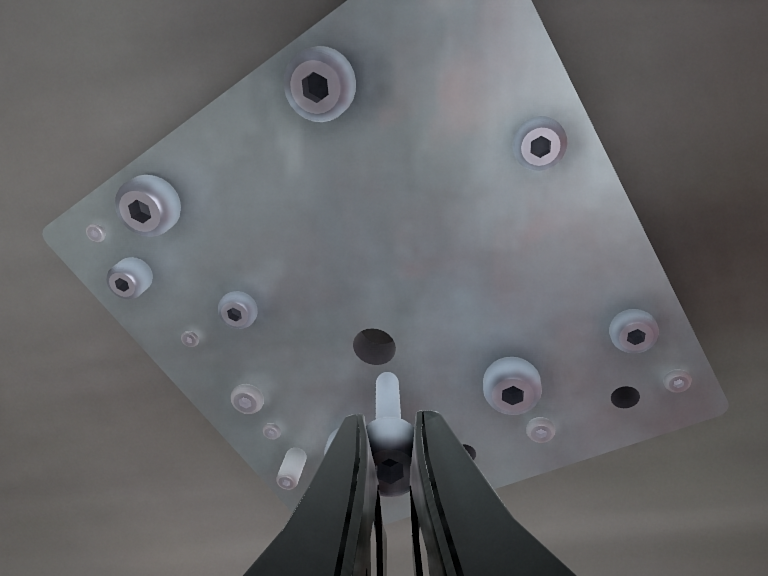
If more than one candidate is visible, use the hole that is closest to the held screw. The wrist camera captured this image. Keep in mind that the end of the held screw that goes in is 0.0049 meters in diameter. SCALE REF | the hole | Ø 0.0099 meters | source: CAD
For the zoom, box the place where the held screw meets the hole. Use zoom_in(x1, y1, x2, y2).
zoom_in(280, 260, 520, 500)
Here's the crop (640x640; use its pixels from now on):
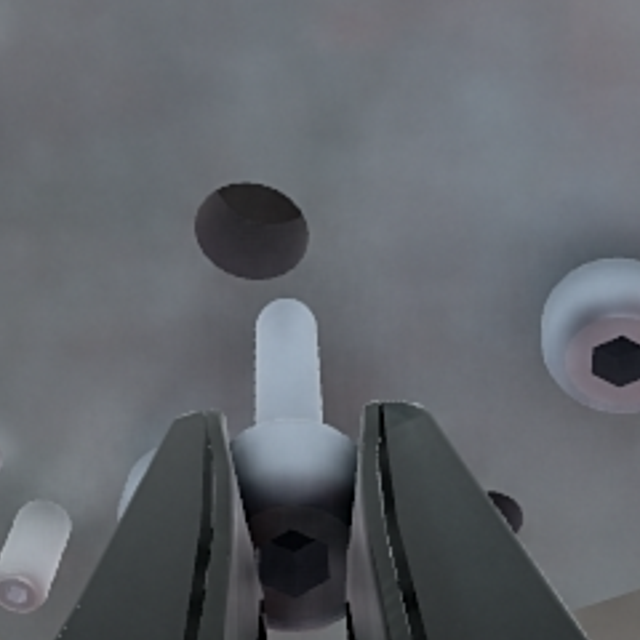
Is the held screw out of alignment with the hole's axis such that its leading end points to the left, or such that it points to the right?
Left
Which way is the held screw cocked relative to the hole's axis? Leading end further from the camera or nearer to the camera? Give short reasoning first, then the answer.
Leading end at (286, 322)
30 mm back along its center line: (292, 549)
If it were straight, that would be at (220, 603)
The difference has a component of 62.2 px nearer to the camera
At about 11.36 px/mm, that's 62.2 / 11.36 = 5.5 mm
Its tail end leans asin(5.5 / 30) = 11° that way, so its leading end points further from the camera
So: Further
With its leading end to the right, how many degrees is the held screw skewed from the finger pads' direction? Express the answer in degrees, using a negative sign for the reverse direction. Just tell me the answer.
1
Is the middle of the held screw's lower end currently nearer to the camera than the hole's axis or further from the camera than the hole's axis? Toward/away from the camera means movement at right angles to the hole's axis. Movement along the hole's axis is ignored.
Further
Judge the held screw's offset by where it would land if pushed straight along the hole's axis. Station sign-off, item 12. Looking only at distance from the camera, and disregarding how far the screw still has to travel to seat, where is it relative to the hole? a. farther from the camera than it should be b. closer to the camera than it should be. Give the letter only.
a
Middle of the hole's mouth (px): (251, 232)
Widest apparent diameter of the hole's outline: 116 px
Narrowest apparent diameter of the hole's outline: 95 px
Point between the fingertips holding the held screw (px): (291, 492)
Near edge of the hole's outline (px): (263, 184)
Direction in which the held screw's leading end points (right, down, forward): [-0.01, -0.32, 0.95]
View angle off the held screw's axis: 28°
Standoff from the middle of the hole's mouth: 8.5 mm
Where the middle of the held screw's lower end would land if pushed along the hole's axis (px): (299, 263)
